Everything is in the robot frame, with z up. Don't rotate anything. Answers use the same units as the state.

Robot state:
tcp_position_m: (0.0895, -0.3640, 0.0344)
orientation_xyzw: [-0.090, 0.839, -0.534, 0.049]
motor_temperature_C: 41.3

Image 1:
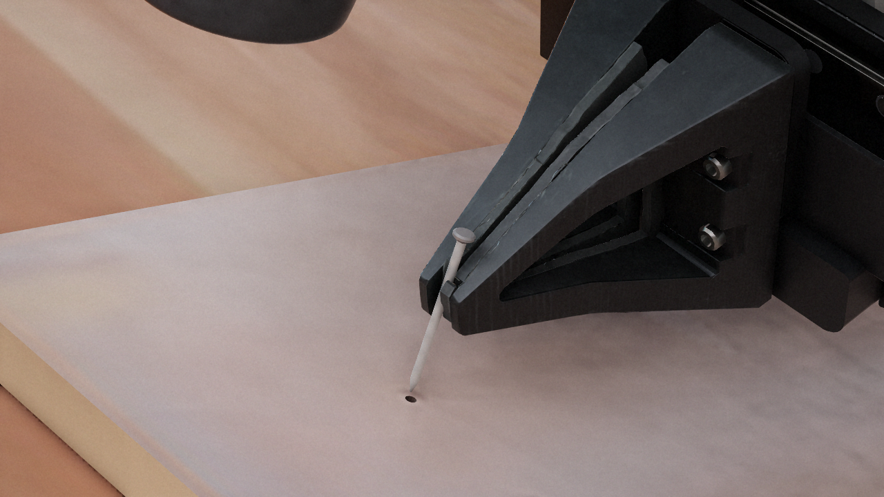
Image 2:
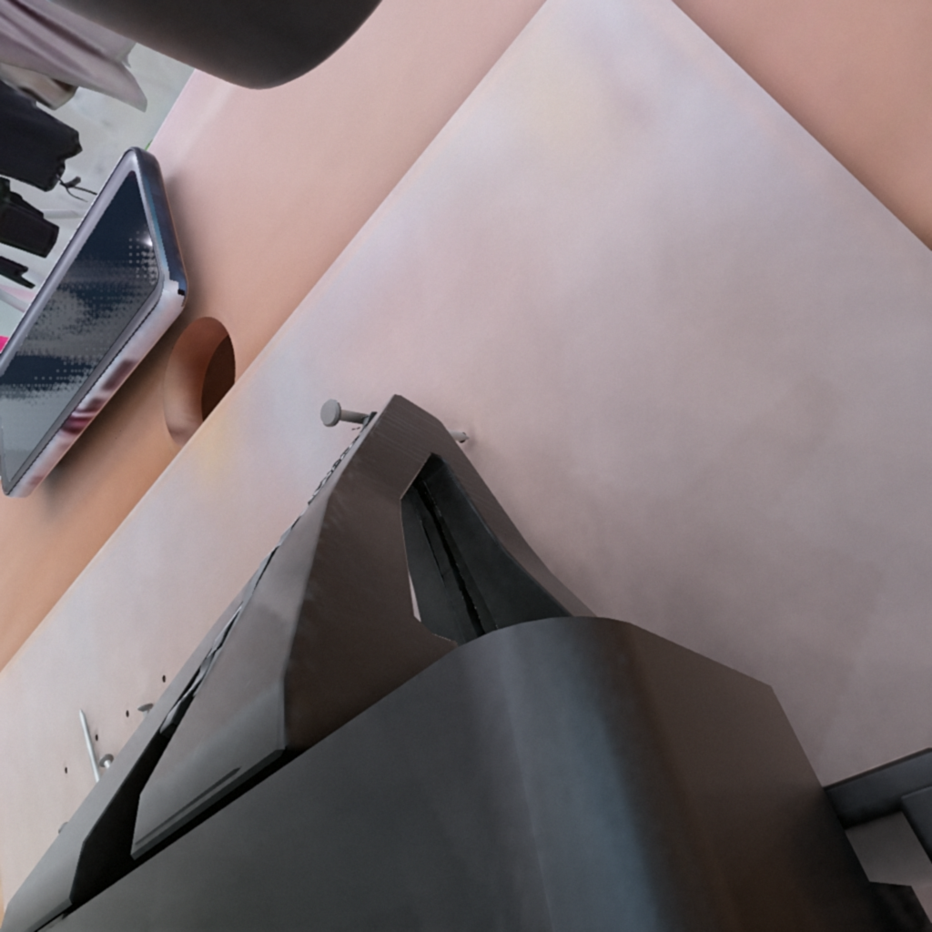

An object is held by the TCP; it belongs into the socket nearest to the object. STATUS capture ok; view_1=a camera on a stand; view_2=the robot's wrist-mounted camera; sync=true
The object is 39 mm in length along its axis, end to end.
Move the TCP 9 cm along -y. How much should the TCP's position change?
(0.0000, -0.0900, 0.0000)

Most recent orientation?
[-0.090, 0.839, -0.534, 0.049]

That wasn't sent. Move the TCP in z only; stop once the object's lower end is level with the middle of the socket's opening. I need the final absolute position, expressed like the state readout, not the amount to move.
(0.0895, -0.3640, 0.0339)
